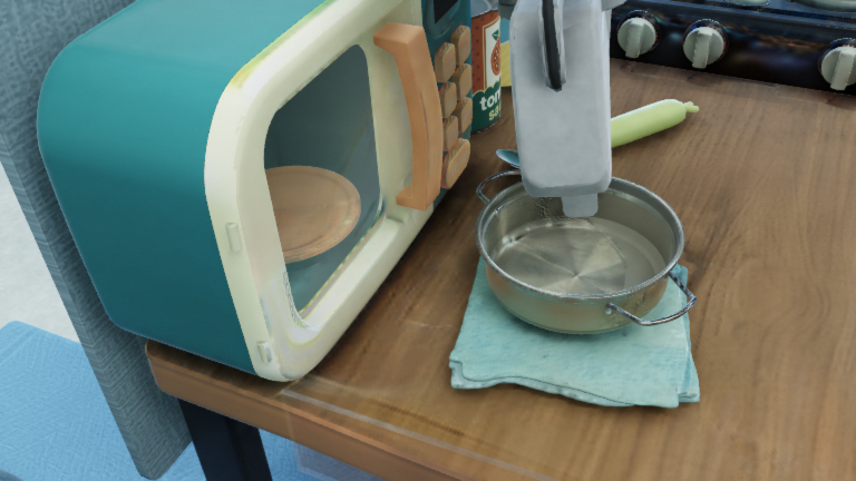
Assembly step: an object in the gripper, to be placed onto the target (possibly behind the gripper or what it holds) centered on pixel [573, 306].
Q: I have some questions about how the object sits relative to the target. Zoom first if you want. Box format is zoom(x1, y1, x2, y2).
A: zoom(290, 51, 720, 481)
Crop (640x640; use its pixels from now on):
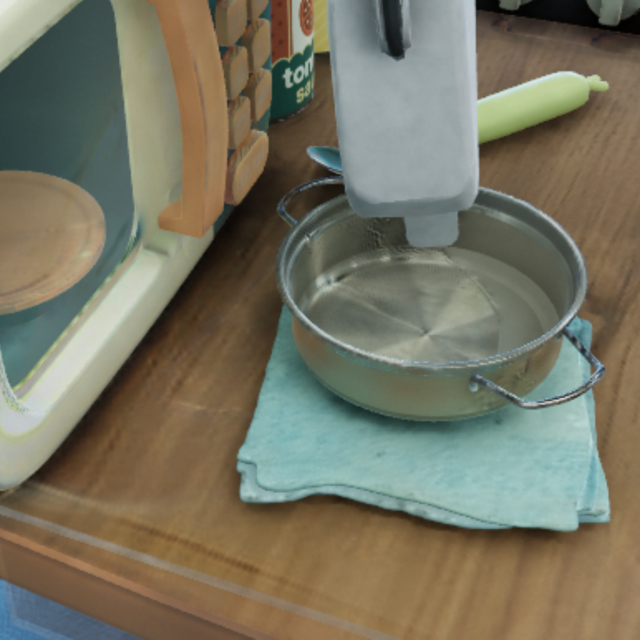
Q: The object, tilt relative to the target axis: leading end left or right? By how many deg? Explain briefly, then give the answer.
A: Leading end at [424, 335]
30 mm back along its center line: [428, 265]
If it were straight, that would be at [430, 266]
The difference has a component of 2.2 px left
At about 3.12 px/mm, that's 2.2 / 3.12 = 0.7 mm
Its top leans asin(0.7 / 30) = 1° that way, so its leading end points right
Answer: Right, 1°
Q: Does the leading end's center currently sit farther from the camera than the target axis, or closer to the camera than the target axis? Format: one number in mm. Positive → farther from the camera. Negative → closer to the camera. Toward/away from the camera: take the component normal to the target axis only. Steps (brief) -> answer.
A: Leading end at [424, 335], target at [422, 379]
Gap along the axis ≈ 5.4 mm
Pushed straight on, it lands at [424, 347]
Its miss has a component of 32.5 px farther from the camera
Scale that way ≈ 2.0 px/mm
Offset = 32.5 / 2.0 = 16.2 mm
Answer: 16.2
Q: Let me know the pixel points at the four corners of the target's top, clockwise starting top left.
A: [291, 263], [587, 292], [592, 530], [230, 480]
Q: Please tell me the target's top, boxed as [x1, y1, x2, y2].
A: [230, 263, 592, 530]
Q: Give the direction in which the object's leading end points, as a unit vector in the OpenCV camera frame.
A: [0.07, 0.78, 0.62]
